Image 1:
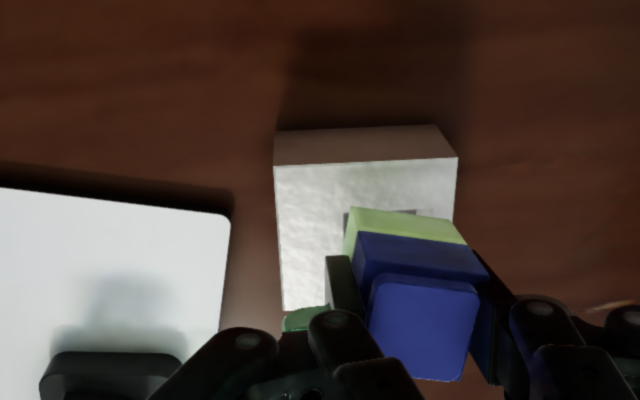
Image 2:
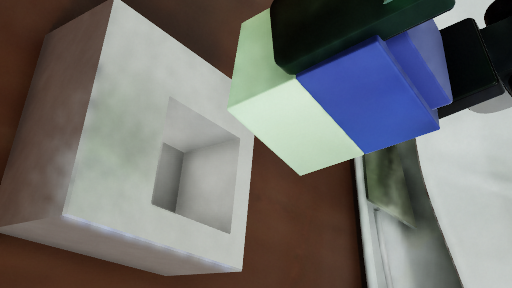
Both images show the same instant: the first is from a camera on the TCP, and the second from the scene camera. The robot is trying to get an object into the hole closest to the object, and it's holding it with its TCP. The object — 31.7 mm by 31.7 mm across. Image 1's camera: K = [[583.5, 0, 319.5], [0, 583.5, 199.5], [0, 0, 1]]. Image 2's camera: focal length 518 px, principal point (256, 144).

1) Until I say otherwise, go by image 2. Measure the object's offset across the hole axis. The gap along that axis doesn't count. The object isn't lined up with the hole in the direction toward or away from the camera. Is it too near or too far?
Too far
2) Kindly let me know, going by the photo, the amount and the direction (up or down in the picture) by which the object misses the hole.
Up, 13.6 mm
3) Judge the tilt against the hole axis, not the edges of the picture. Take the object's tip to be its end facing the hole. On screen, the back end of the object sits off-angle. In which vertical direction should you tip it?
Down
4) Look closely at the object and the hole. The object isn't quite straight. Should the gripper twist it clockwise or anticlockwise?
anticlockwise
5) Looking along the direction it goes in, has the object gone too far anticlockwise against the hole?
No
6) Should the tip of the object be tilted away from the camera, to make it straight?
Yes
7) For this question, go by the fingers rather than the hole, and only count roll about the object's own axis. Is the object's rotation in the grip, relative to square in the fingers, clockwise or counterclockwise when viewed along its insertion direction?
Clockwise
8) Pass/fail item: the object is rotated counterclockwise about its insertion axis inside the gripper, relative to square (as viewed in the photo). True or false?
False
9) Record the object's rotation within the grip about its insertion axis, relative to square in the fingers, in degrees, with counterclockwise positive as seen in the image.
-10°
